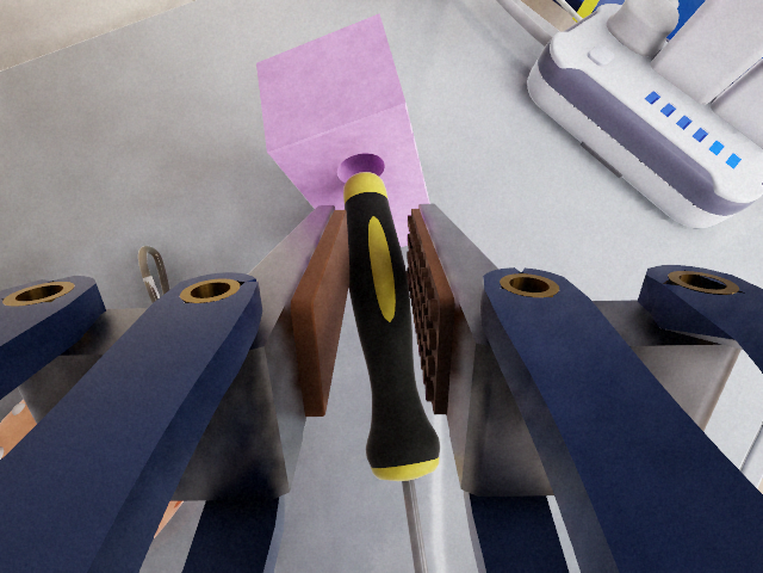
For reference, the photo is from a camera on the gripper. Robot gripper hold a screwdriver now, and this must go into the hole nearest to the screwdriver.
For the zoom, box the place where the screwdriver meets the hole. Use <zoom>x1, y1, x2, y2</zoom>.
<zoom>240, 100, 480, 340</zoom>
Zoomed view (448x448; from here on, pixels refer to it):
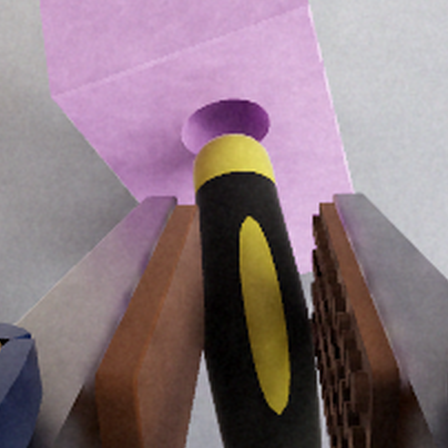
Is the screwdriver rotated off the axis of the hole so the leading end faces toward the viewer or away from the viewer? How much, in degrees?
Away, 1°
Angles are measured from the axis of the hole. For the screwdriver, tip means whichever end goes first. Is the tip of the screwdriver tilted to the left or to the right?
The tip is tilted to the right.
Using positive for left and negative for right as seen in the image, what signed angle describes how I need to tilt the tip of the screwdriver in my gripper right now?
3°
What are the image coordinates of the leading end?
(229, 148)
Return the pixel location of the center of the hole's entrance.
(226, 130)
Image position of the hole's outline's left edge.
(182, 140)
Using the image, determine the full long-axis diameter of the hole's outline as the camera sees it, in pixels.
90 px
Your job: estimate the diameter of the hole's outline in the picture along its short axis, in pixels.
57 px
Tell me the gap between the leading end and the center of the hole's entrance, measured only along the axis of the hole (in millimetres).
3.9 mm
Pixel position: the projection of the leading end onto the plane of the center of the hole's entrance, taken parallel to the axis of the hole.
(224, 130)
